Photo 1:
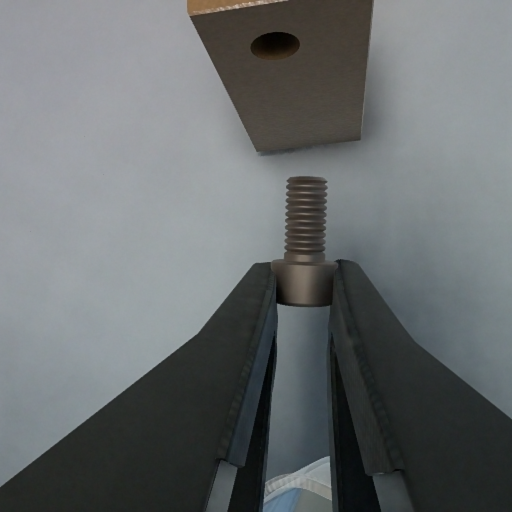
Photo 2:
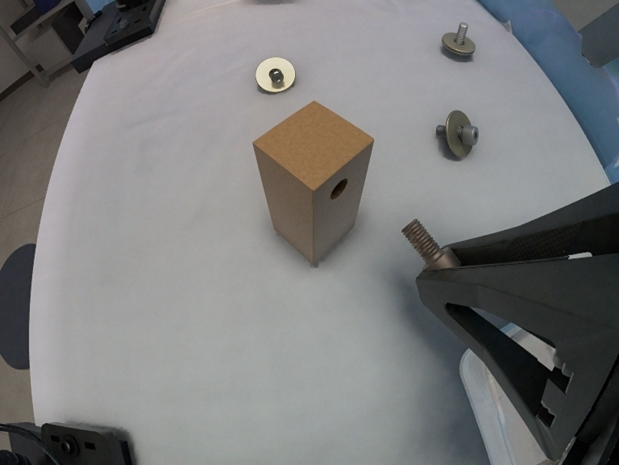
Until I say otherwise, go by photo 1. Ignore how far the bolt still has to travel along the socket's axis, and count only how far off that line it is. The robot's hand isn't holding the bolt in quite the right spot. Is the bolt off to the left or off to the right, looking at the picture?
It's off to the right.
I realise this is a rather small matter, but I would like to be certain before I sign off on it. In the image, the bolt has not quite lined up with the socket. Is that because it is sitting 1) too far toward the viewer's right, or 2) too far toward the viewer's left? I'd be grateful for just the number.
1
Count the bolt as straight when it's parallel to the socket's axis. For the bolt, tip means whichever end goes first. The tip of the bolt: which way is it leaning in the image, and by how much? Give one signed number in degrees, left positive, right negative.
-5°
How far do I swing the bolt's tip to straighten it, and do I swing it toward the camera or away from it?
12°, away from the camera
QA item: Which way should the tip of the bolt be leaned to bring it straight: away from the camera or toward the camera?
The tip should be leaned 12° away from the camera.
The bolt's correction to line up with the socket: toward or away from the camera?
Away
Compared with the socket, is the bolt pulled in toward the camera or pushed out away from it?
Pulled in
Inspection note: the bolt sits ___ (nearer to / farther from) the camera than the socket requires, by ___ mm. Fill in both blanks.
Nearer to, 3.9 mm
